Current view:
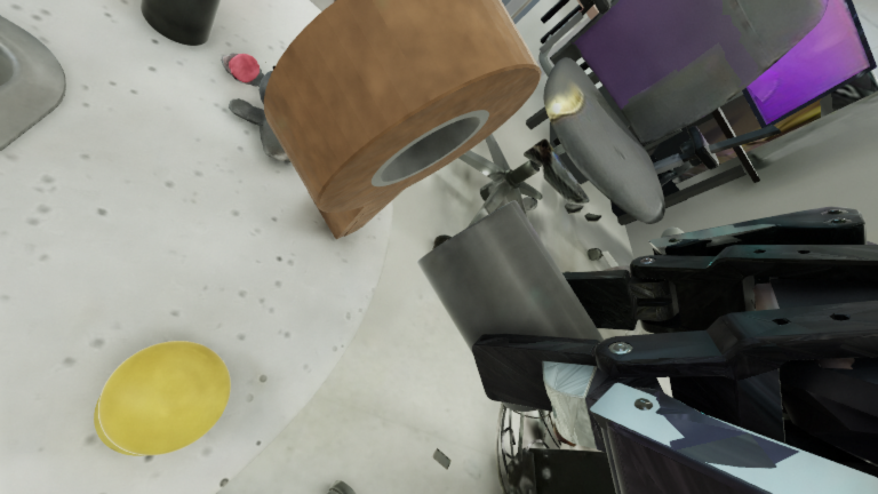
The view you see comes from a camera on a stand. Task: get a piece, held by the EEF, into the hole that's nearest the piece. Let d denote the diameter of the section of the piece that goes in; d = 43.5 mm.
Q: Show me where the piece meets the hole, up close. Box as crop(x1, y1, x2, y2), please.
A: crop(210, 70, 550, 410)
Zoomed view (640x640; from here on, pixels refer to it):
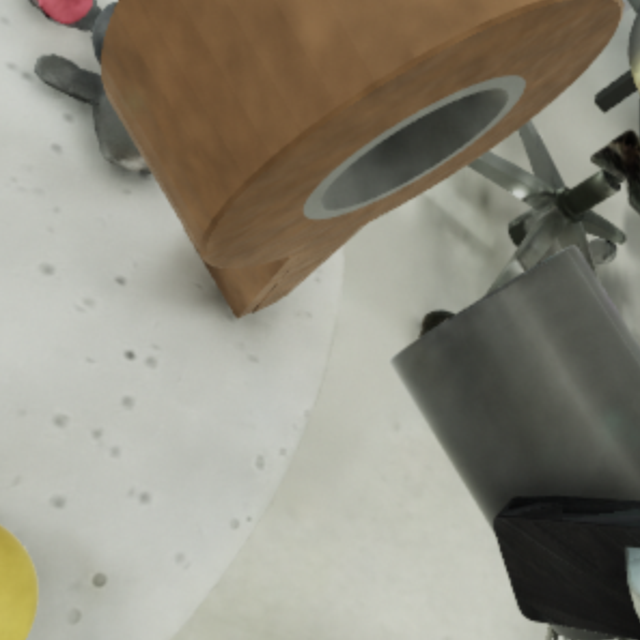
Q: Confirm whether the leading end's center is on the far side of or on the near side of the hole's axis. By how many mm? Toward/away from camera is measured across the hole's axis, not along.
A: 6.2 mm to the near side
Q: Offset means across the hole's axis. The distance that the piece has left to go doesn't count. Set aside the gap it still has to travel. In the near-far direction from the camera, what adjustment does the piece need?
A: Move it farther from the camera.
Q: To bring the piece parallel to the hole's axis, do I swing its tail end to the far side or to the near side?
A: Far side
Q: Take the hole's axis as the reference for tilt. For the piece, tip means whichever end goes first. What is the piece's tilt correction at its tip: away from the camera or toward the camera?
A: The tip needs 3° toward the camera.
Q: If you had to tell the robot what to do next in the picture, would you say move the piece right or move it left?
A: I'd say move it right.
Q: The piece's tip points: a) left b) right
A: a
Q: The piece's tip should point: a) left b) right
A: b
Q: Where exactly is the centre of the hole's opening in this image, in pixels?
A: [414, 153]
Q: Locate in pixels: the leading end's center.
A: [480, 303]
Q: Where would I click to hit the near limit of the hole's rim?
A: [402, 128]
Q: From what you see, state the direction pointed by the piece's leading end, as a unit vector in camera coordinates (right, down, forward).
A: [-0.53, -0.85, 0.03]
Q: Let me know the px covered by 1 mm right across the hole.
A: 4.9
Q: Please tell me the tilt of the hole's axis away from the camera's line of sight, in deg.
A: 77
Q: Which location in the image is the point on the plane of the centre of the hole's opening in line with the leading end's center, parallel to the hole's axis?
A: [395, 157]
